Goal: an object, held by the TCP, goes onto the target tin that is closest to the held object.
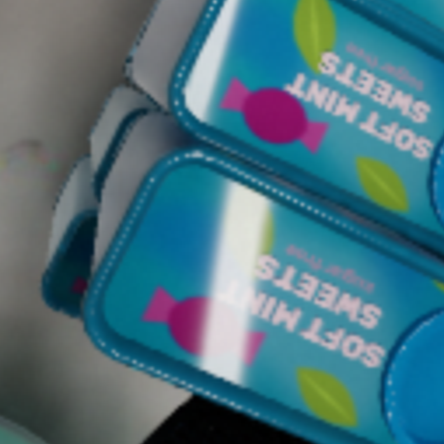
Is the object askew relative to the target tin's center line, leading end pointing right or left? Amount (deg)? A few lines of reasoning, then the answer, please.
Leading end at (236,208)
50 mm back along its center line: (275,253)
If it were straight, that would be at (282,262)
The difference has a component of 7.6 px left
At about 3.97 px/mm, that's 7.6 / 3.97 = 1.9 mm
Its tail end leans asin(1.9 / 50) = 2° that way, so its leading end points right
Answer: Right, 2°
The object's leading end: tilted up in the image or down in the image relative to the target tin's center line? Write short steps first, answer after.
Leading end at (236,208)
50 mm back along its center line: (275,253)
If it were straight, that would be at (282,262)
The difference has a component of 10.0 px up in the image
At about 4.02 px/mm, that's 10.0 / 4.02 = 2.5 mm
Its tail end leans asin(2.5 / 50) = 3° that way, so its leading end points down in the image
Answer: Down
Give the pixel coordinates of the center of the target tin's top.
(222,200)
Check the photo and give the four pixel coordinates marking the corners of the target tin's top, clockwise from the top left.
(131,98), (349,201), (304,294), (81,199)
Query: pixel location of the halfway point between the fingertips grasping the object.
(256,365)
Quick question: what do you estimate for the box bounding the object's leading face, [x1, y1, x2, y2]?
[100, 110, 361, 299]
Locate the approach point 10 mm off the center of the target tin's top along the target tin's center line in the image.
(228,208)
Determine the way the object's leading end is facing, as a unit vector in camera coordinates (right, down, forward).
[-0.19, -0.03, 0.98]
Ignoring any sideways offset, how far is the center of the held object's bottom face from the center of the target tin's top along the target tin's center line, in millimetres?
Can't tell exactly at this size: probably 4 to 26 mm. A closer look would help.
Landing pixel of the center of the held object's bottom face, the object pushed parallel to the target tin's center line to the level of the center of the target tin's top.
(229,200)
